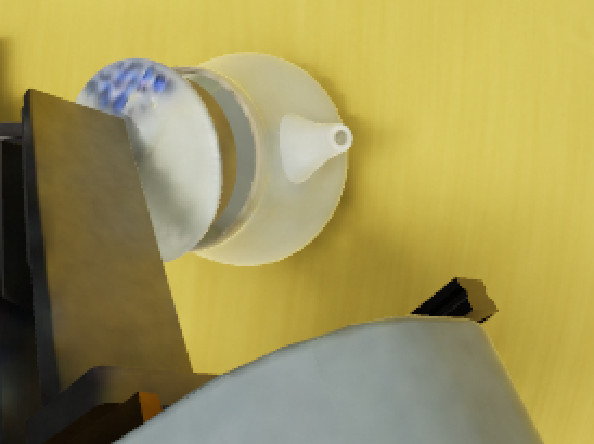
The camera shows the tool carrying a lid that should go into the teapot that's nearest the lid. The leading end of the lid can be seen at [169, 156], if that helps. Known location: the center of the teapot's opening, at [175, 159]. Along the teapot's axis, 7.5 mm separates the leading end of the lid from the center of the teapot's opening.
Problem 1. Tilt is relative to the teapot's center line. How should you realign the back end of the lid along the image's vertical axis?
Tilt it up
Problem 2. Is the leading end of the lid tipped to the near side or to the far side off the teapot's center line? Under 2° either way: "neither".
near side
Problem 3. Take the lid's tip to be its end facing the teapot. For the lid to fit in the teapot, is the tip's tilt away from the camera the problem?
No
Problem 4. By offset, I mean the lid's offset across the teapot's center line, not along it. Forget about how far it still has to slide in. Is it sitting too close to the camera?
Yes
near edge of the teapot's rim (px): [255, 159]
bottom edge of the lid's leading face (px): [174, 236]
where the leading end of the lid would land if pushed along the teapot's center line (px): [181, 157]
